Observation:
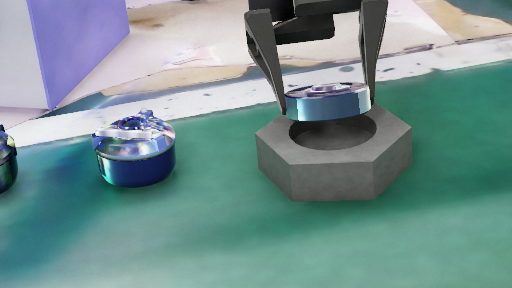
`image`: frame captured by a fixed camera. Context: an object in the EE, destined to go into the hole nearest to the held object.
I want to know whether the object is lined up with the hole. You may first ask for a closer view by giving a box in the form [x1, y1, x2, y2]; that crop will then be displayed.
[210, 30, 410, 230]
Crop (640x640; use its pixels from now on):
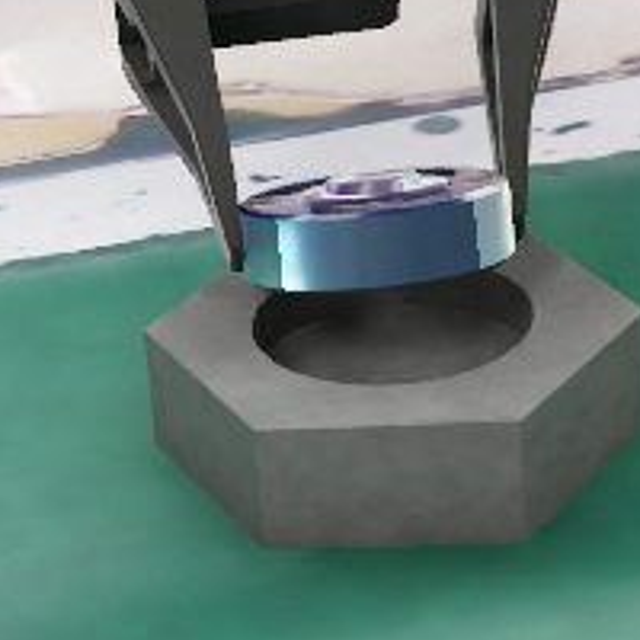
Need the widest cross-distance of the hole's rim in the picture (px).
282
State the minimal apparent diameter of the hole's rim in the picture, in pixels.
128
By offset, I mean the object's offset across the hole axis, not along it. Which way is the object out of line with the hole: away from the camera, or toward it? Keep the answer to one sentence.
It is out of line away from the camera.
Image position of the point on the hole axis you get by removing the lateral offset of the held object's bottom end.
(389, 280)
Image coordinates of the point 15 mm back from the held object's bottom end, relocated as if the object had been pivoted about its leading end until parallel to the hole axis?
(376, 212)
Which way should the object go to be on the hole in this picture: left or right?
right
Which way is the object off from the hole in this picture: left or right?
left
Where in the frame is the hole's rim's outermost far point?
(388, 256)
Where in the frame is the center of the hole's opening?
(392, 318)
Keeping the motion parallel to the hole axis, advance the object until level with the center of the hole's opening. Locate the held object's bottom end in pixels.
(382, 306)
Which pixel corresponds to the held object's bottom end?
(379, 268)
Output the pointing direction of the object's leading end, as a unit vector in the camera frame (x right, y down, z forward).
[0.11, 0.97, 0.20]
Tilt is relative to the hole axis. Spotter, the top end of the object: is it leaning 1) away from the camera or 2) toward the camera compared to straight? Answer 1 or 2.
1
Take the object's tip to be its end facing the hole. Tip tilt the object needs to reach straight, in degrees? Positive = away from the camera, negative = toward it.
+16°
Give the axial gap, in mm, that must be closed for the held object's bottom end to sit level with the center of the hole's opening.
10.3 mm
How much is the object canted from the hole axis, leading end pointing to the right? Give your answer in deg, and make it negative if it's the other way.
2
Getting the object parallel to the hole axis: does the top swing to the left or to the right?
right
